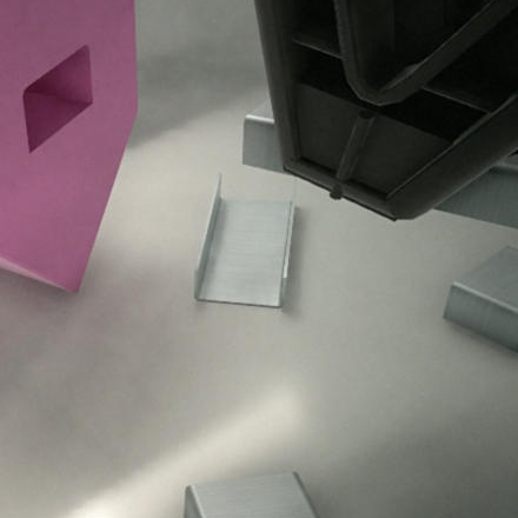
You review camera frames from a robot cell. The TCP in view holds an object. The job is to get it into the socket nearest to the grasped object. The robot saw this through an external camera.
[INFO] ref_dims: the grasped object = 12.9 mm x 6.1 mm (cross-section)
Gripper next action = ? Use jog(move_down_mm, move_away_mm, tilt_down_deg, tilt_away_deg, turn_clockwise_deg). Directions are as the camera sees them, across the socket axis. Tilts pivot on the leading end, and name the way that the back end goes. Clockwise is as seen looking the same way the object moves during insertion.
jog(1.7, -2.6, -2, 5, -1)
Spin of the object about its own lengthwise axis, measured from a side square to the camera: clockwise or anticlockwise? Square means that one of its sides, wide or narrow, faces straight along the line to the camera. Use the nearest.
Anticlockwise
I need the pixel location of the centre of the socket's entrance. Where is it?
x=59, y=97
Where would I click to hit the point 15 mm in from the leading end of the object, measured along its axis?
x=404, y=143
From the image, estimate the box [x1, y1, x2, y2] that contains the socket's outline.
[21, 42, 93, 153]
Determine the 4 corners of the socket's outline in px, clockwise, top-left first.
x=21, y=90, x=88, y=42, x=93, y=103, x=29, y=153
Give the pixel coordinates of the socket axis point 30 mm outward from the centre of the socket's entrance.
x=272, y=132
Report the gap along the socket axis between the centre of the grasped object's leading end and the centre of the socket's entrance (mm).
28.7
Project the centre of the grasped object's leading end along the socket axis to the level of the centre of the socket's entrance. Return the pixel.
x=71, y=86
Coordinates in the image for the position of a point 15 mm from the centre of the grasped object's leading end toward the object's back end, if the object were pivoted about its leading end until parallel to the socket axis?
x=409, y=139
